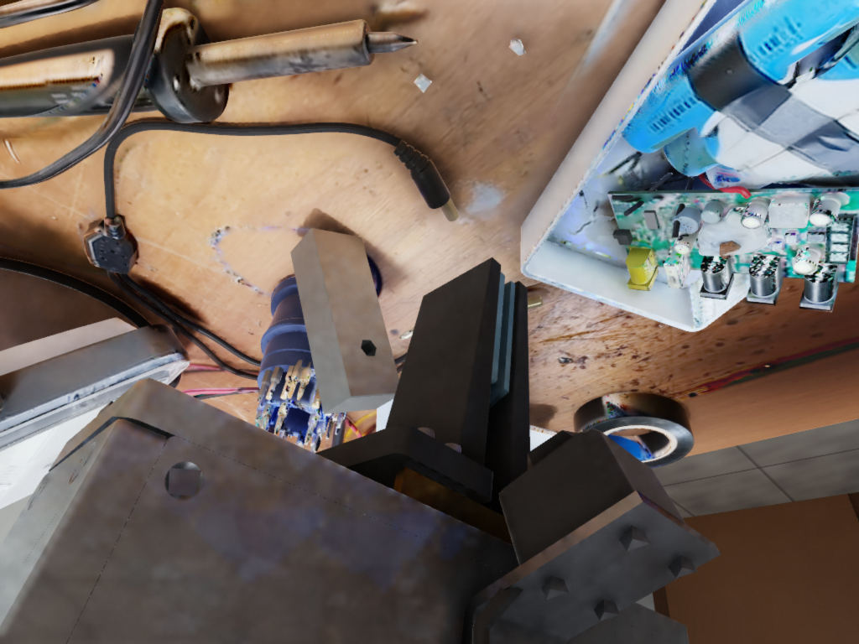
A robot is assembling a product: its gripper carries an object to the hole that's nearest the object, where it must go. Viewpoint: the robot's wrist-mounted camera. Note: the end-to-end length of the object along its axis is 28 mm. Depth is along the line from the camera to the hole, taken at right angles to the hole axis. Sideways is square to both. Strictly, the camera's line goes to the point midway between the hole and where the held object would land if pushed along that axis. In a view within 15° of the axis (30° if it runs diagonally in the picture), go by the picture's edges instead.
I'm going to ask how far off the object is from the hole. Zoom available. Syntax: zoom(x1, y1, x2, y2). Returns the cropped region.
zoom(330, 300, 430, 400)
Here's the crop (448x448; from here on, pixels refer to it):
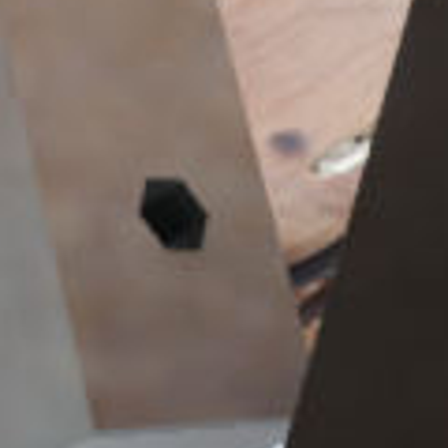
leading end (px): (313, 171)
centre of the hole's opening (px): (173, 214)
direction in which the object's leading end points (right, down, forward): [-0.68, 0.35, 0.64]
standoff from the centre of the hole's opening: 21.4 mm
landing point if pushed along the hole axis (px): (169, 272)
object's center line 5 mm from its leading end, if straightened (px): (350, 145)
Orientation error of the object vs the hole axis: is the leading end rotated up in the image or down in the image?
up
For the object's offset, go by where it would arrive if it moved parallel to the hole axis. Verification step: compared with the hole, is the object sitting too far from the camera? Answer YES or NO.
NO
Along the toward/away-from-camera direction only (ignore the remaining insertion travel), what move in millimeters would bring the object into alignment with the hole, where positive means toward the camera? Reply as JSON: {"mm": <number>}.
{"mm": -4.4}
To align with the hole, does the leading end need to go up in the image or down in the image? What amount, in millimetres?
up, 3.9 mm
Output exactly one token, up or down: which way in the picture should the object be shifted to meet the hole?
up
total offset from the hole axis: 5.8 mm
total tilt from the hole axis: 5°
